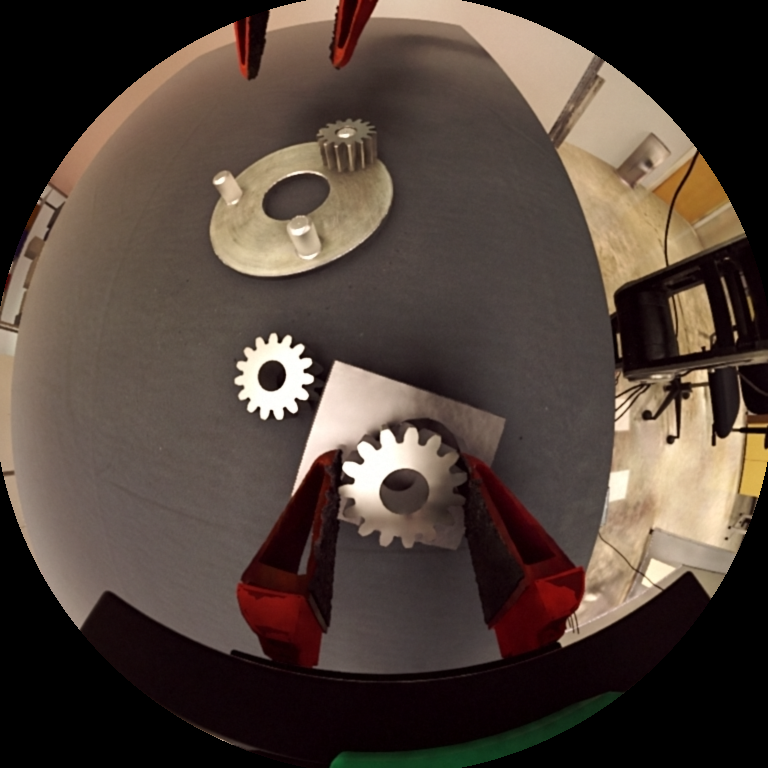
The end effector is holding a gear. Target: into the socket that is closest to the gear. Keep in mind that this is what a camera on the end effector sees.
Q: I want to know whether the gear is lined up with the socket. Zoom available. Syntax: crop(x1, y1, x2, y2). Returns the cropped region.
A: crop(300, 330, 560, 590)
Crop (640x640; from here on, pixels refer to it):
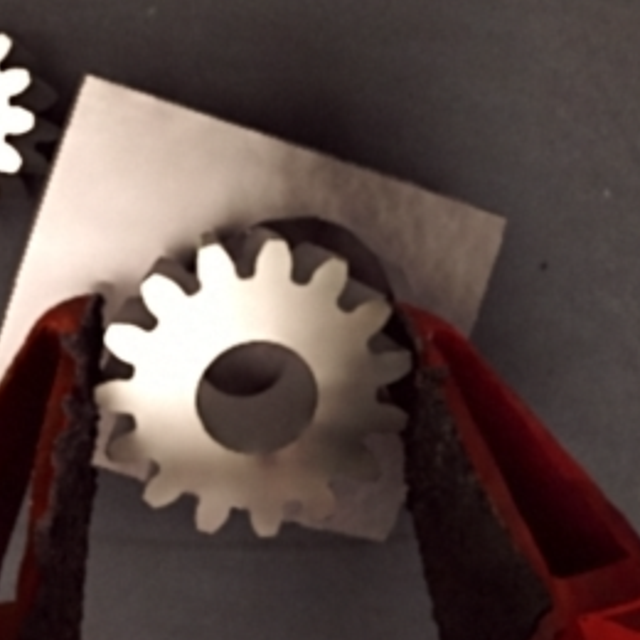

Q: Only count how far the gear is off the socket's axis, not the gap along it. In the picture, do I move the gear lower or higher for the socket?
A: Move it higher in the picture.

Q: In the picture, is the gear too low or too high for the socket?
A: It's too low in the picture.

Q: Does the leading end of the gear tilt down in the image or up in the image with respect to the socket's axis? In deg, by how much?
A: down, 1°

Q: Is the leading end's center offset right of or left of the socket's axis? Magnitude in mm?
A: left, 9.8 mm

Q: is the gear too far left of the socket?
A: yes

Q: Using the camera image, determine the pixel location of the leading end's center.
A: x=243, y=353

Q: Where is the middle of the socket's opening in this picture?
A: x=299, y=342

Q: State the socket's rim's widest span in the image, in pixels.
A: 252 px

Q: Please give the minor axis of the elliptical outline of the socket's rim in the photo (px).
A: 236 px

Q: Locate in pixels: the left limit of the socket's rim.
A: x=171, y=343

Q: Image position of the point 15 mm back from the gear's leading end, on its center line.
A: x=250, y=377

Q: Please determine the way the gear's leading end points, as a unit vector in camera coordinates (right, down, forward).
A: [-0.01, 0.09, 1.00]

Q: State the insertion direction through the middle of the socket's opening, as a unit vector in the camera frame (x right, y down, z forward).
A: [-0.01, 0.08, 1.00]

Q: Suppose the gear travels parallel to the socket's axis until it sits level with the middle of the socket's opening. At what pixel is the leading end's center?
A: x=242, y=349

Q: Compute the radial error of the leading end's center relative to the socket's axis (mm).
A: 9.9 mm
